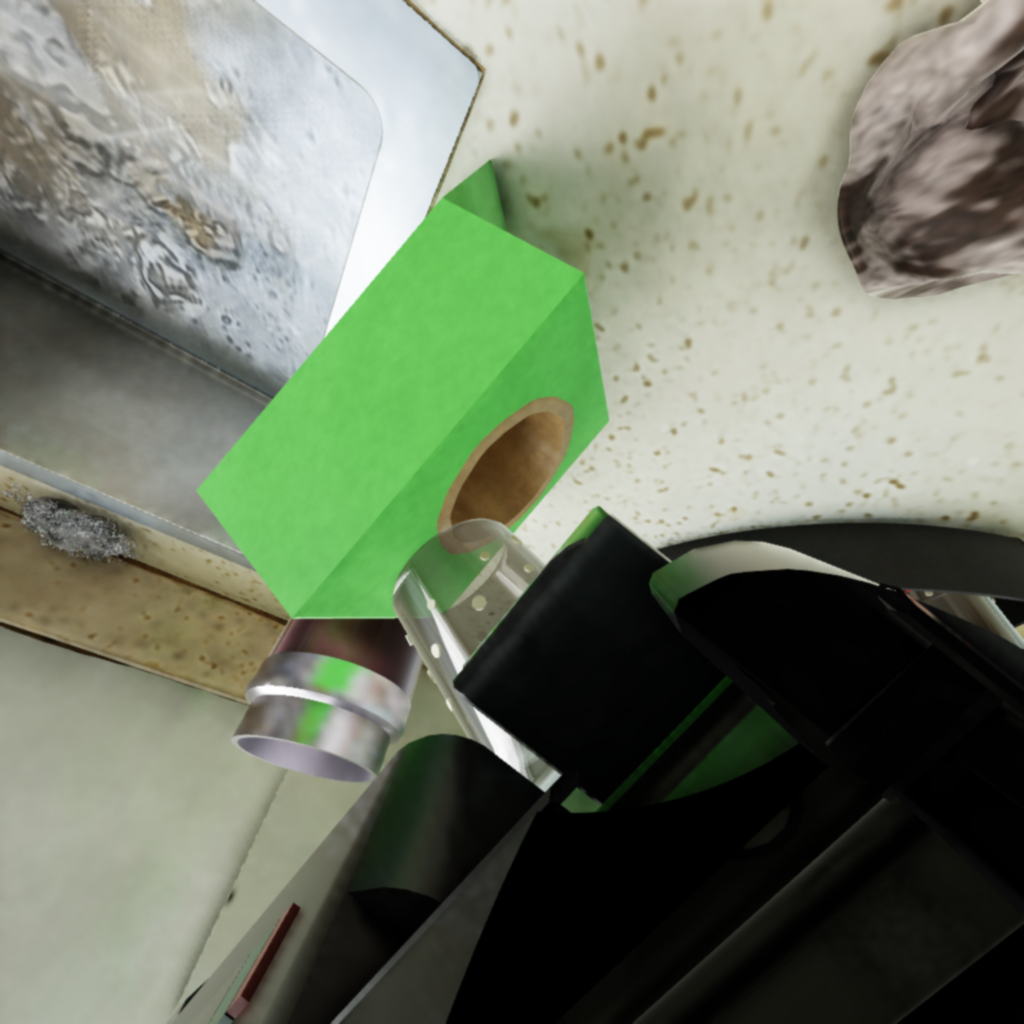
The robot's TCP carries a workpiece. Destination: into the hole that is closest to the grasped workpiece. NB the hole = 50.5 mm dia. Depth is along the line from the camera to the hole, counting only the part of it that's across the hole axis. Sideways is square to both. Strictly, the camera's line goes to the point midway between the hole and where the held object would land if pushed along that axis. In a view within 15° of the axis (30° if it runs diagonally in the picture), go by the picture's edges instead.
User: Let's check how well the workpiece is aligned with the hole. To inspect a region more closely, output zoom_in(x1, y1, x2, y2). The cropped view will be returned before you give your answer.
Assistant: zoom_in(160, 320, 660, 820)
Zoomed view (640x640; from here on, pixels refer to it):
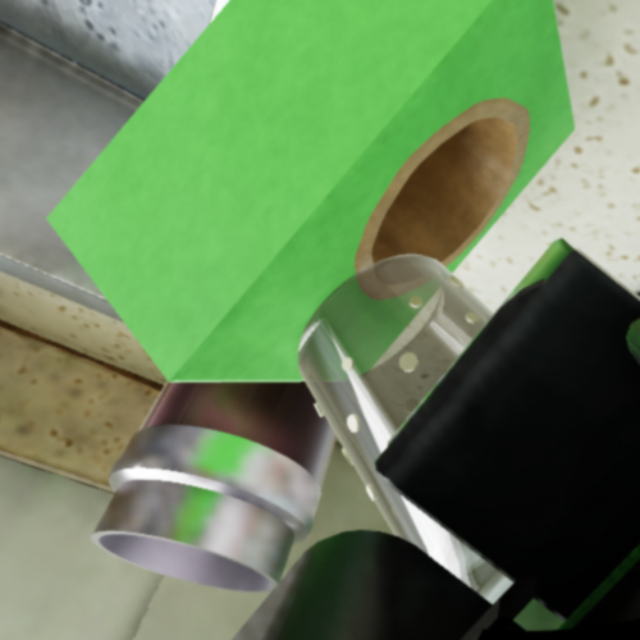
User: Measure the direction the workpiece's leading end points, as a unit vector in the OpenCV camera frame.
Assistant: [-0.60, -0.59, 0.53]
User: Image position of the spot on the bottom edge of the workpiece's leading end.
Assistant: (313, 381)
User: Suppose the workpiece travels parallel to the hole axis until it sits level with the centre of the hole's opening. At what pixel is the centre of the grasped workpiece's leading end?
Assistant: (364, 309)
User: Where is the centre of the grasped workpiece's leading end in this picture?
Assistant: (375, 320)
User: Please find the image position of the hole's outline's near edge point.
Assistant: (421, 162)
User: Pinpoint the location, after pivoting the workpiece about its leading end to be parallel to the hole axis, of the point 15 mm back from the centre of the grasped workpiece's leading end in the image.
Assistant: (417, 361)
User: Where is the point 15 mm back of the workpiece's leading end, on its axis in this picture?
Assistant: (409, 363)
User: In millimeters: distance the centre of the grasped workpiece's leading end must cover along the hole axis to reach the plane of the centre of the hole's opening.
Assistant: 4 mm
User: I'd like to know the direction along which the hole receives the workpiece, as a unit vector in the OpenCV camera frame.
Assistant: [-0.71, -0.61, 0.36]
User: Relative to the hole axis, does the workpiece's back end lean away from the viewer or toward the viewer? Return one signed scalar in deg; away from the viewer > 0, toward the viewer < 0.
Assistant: -11
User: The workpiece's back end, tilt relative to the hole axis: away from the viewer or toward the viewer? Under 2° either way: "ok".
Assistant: toward
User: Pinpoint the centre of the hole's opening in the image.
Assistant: (449, 206)
